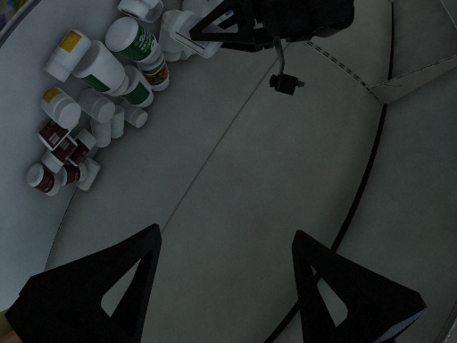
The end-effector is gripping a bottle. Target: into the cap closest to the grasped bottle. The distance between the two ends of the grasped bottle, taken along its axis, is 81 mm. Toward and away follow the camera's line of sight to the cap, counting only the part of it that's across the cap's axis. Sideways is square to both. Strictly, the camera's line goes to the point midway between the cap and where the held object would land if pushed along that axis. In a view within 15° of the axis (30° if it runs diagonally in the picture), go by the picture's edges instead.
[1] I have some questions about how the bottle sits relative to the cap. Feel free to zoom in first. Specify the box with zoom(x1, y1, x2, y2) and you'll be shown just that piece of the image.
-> zoom(110, 0, 240, 130)
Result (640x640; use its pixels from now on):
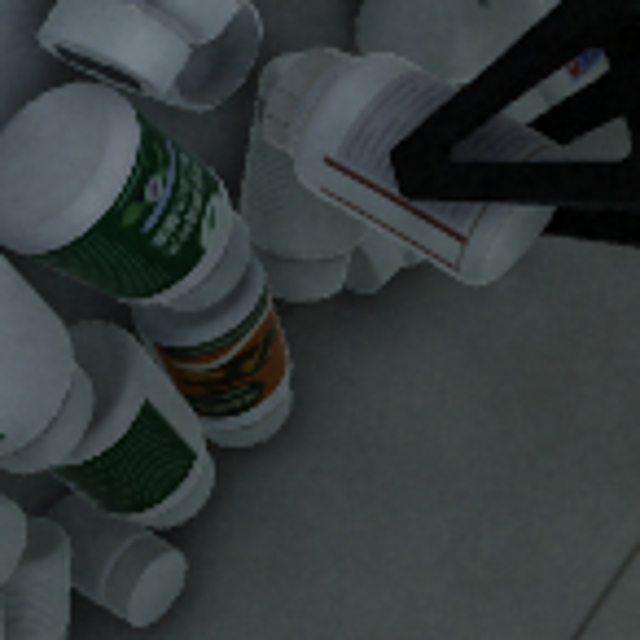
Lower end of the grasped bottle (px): (301, 95)
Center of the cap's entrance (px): (217, 54)
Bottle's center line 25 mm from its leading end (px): (367, 130)
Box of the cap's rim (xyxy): [174, 1, 258, 106]
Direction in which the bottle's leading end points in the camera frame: [-0.81, -0.57, -0.16]
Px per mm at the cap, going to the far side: 2.0
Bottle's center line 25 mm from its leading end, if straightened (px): (368, 120)
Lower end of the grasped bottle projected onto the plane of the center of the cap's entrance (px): (216, 67)
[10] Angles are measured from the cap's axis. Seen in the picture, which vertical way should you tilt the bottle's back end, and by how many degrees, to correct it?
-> Up, 6.7°
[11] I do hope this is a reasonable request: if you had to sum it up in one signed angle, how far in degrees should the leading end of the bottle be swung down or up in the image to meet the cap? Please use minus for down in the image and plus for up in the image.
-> -6.7°
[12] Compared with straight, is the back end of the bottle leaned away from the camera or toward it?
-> Away from the camera
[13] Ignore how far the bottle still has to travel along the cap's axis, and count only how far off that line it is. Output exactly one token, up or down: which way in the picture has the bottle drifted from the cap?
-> down
